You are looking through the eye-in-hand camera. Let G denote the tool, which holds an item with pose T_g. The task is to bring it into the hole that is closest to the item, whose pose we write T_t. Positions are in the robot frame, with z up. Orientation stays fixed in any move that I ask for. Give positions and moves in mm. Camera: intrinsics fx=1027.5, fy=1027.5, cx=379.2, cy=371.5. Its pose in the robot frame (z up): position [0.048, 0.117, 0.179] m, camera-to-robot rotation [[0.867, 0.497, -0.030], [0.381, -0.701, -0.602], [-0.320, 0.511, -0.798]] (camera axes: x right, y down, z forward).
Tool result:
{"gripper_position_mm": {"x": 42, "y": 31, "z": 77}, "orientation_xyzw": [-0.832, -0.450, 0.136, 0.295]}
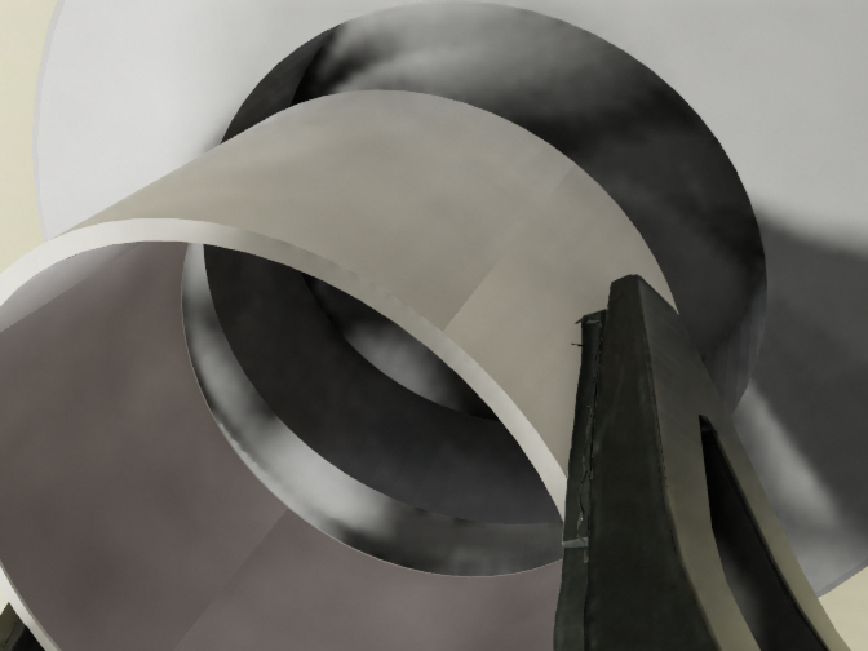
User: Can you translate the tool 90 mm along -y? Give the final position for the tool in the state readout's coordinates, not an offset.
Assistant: {"x": 42, "y": -59, "z": 77}
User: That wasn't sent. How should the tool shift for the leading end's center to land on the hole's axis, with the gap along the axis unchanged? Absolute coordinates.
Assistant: {"x": 44, "y": 44, "z": 77}
